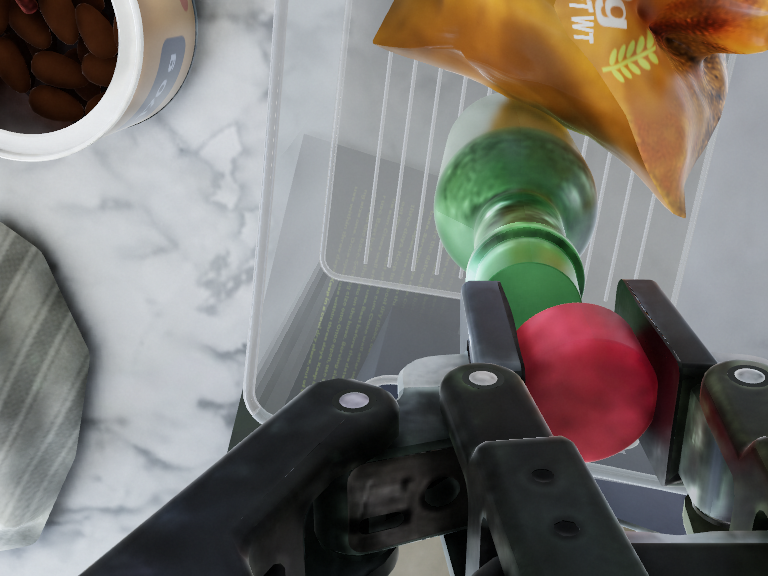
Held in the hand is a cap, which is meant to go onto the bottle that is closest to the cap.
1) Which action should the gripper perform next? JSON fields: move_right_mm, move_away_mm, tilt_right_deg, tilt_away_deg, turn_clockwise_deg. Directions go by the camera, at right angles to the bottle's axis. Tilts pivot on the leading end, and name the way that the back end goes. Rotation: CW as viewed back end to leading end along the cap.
{"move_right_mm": -5.7, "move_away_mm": -1.8, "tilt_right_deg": -5, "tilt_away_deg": -9, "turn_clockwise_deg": 0}
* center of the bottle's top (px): (529, 312)
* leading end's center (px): (569, 362)
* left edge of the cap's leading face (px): (502, 377)
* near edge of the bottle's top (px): (519, 262)
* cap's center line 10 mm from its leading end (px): (582, 393)
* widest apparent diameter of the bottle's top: 107 px
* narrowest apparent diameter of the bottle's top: 99 px
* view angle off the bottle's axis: 20 degrees
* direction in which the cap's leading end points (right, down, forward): [-0.02, -0.44, 0.90]
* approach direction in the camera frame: [0.10, -0.32, 0.94]
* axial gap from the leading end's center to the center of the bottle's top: 23.1 mm
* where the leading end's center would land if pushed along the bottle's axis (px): (559, 316)
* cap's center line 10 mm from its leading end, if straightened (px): (575, 386)
